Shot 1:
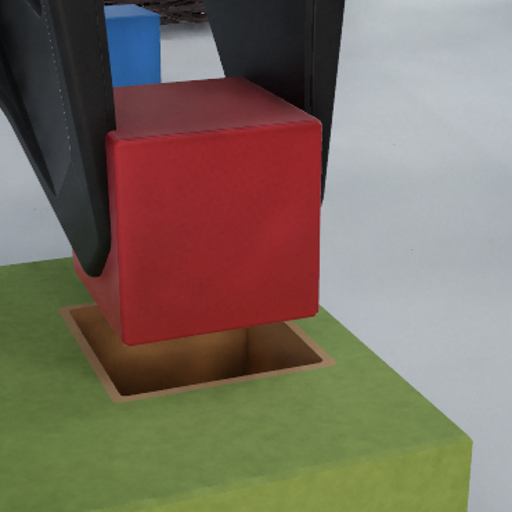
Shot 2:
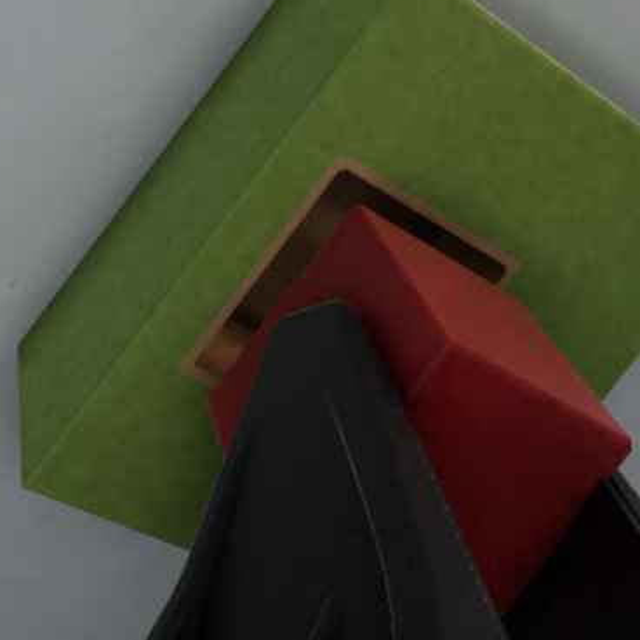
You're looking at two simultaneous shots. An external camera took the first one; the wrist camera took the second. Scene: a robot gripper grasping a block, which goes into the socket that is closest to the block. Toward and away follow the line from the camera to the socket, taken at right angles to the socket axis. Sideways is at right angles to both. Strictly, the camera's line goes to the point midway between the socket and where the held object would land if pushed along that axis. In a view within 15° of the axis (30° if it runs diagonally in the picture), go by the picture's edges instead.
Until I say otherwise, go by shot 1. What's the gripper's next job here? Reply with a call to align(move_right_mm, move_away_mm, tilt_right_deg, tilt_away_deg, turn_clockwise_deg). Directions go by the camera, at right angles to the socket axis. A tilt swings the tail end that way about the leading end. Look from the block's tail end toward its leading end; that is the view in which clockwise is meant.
align(-0.1, -0.6, 0, 0, 0)
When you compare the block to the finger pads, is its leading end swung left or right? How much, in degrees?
1° left
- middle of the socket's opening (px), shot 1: (190, 334)
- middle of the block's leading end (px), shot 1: (190, 293)
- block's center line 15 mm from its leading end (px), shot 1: (188, 196)
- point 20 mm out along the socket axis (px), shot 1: (188, 207)
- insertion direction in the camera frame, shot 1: [0.00, 0.94, 0.34]
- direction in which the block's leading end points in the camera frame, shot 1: [0.00, 0.94, 0.34]
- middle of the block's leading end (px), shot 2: (367, 345)
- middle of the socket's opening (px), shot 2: (357, 314)
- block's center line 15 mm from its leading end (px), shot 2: (409, 425)
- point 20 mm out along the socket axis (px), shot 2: (409, 414)
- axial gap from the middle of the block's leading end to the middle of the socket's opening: 0.64 cm
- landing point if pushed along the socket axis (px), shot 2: (352, 316)
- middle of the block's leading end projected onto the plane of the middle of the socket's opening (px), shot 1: (191, 332)
